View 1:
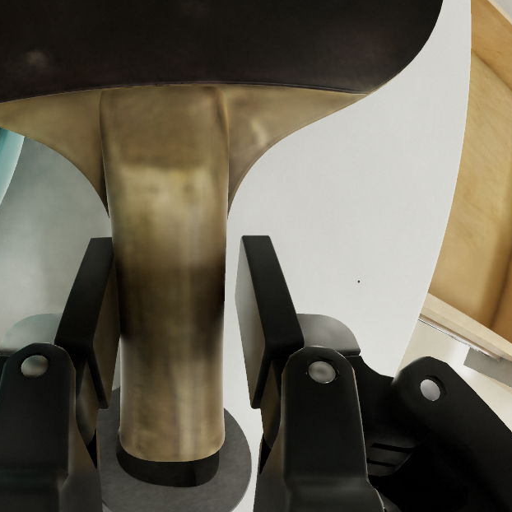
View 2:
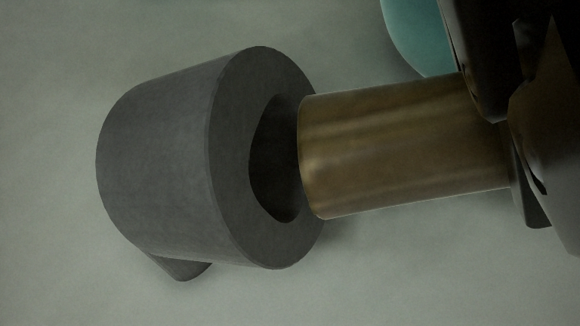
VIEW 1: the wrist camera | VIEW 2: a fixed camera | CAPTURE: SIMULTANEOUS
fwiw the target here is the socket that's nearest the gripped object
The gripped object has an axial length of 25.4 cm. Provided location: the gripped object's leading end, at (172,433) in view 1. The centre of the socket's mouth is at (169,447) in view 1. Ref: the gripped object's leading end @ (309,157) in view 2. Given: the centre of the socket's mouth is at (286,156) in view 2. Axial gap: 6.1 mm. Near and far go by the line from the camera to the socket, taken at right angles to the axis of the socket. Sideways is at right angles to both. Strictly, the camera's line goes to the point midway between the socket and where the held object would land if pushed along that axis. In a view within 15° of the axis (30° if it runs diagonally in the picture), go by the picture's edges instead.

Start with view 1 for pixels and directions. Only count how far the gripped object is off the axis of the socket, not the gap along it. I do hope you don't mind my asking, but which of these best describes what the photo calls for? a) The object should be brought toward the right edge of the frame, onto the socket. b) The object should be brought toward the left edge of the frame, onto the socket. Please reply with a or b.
a
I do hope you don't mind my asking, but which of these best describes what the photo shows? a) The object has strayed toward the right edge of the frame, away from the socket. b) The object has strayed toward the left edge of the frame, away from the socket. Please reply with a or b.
b
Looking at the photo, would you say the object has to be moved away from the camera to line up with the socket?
No
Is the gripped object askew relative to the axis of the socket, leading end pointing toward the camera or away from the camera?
Toward
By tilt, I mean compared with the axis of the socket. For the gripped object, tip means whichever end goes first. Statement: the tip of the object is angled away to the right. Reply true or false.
true
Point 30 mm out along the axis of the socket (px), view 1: (194,394)
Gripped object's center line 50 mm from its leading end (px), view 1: (169,294)
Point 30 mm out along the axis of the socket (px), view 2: (395,145)
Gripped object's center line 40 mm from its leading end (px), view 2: (468,129)
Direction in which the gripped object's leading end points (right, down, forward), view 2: [-0.95, 0.17, 0.25]
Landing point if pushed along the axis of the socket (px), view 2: (290,159)
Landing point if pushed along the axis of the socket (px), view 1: (167,443)
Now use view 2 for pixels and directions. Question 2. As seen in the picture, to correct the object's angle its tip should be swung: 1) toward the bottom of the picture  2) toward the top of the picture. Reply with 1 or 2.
2
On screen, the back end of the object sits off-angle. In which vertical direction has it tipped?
Up
